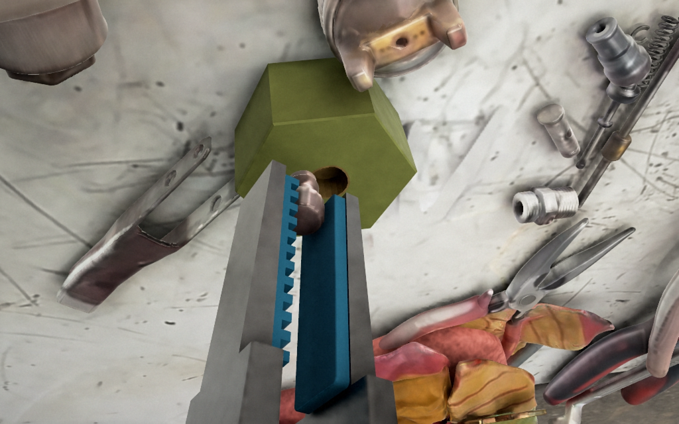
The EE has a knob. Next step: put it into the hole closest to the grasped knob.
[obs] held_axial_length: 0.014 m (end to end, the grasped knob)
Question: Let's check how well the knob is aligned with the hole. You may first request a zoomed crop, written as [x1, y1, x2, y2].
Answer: [180, 20, 470, 310]
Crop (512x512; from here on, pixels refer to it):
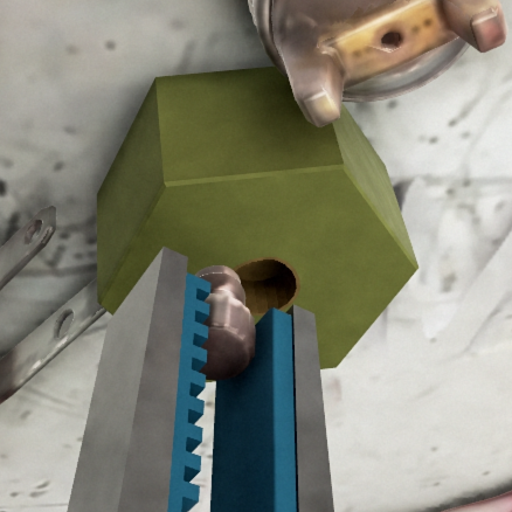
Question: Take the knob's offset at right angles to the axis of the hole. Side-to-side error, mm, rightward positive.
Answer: -7 mm
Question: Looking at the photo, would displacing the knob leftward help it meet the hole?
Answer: No
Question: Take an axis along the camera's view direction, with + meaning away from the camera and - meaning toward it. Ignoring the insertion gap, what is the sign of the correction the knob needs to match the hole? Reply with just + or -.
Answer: +
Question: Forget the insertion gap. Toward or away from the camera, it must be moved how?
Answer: Away from the camera
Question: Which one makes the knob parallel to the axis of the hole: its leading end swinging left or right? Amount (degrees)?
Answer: 7° left
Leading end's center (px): [216, 282]
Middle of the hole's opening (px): [260, 287]
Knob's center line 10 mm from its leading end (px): [214, 333]
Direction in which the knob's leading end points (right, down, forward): [-0.01, -0.74, 0.67]
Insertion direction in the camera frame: [-0.13, -0.73, 0.67]
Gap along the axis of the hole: 19 mm
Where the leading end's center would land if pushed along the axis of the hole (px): [206, 199]
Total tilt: 7°
